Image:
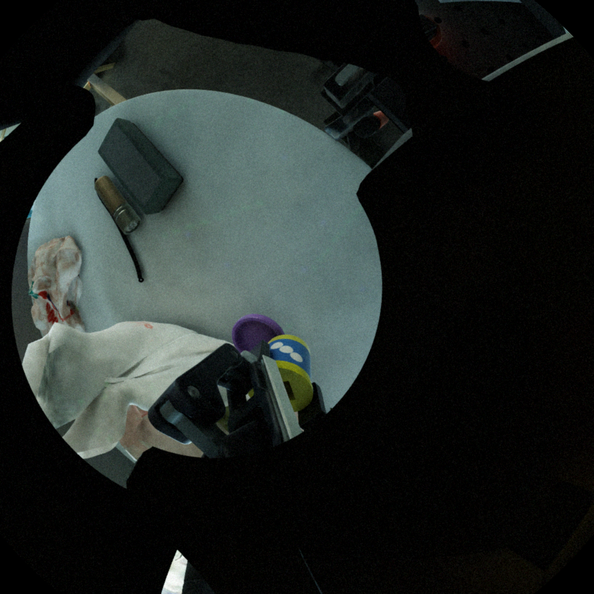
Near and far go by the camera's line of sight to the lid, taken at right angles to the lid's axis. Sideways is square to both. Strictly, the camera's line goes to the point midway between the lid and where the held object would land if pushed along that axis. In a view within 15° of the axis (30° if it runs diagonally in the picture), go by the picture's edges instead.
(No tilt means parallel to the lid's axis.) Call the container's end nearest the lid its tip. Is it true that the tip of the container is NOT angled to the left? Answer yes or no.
no
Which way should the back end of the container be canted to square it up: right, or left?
It should be canted left.
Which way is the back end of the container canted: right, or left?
It's canted right.
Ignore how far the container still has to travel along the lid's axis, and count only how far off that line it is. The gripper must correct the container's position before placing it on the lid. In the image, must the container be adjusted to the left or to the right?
To the left
